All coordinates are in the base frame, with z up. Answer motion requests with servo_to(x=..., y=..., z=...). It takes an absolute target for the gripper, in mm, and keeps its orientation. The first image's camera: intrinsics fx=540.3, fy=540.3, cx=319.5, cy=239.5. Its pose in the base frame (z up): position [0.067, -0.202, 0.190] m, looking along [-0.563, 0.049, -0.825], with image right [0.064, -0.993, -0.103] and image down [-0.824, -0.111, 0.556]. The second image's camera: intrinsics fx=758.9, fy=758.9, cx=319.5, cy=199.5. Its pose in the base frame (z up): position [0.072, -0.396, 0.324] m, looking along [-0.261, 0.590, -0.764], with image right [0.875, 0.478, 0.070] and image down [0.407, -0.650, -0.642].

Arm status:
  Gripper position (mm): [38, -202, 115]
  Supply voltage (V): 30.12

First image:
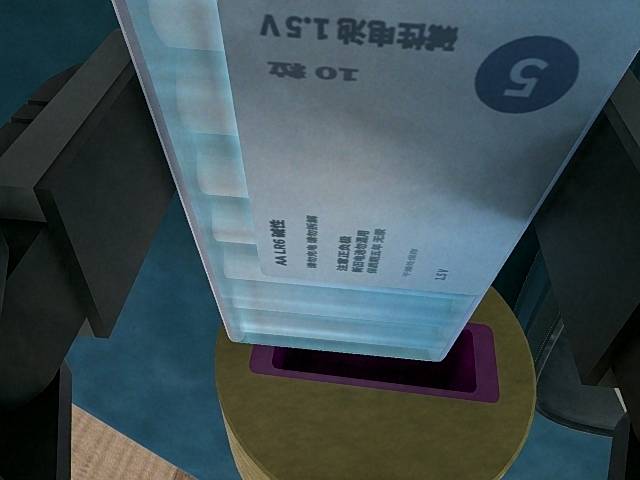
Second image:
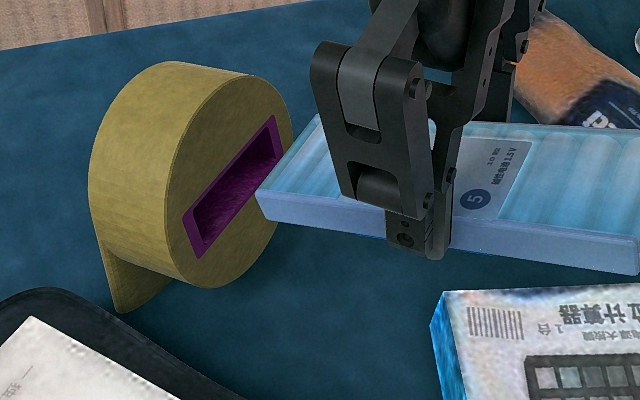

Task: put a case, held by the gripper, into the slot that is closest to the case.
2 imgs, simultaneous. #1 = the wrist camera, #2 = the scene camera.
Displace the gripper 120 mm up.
servo_to(x=38, y=-202, z=235)

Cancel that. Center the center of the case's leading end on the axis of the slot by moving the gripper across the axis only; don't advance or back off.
servo_to(x=40, y=-214, z=108)
